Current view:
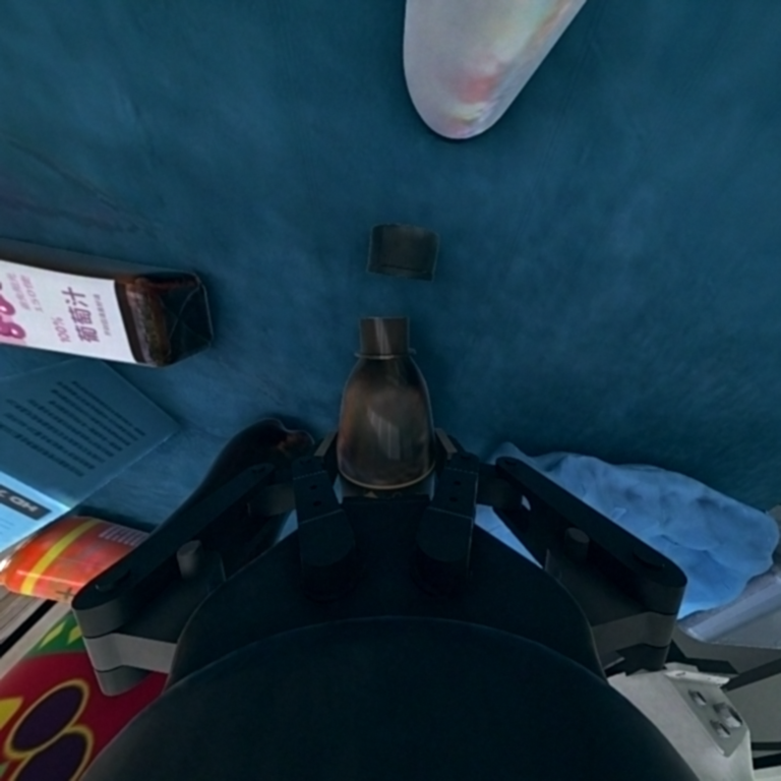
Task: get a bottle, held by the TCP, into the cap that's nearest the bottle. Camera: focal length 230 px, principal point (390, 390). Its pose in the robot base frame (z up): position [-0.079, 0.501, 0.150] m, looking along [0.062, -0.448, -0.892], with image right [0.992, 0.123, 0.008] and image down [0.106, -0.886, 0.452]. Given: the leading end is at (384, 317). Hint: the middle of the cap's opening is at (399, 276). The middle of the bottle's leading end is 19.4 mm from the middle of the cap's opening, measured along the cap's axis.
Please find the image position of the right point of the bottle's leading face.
(409, 317)
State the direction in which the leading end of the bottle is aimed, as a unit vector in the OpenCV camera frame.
[-0.02, -0.95, -0.31]
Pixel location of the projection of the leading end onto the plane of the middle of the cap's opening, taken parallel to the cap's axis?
(389, 275)
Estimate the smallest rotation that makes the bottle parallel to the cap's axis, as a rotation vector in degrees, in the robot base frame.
[9, 0, -9]
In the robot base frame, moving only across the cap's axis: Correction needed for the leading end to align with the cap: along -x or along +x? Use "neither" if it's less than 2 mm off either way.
+x
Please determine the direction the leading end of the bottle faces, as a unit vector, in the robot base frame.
[-0.14, 0.98, -0.15]
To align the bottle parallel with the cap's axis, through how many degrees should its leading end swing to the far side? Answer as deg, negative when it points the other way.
-8.5
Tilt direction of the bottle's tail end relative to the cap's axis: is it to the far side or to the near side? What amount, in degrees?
8.5 deg to the near side
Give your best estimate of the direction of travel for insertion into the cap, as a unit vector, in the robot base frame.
[0.01, 1.00, -0.01]
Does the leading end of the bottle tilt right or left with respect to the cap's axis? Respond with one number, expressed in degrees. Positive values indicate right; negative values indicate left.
-8.8
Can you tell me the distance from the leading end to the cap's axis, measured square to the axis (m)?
0.0051
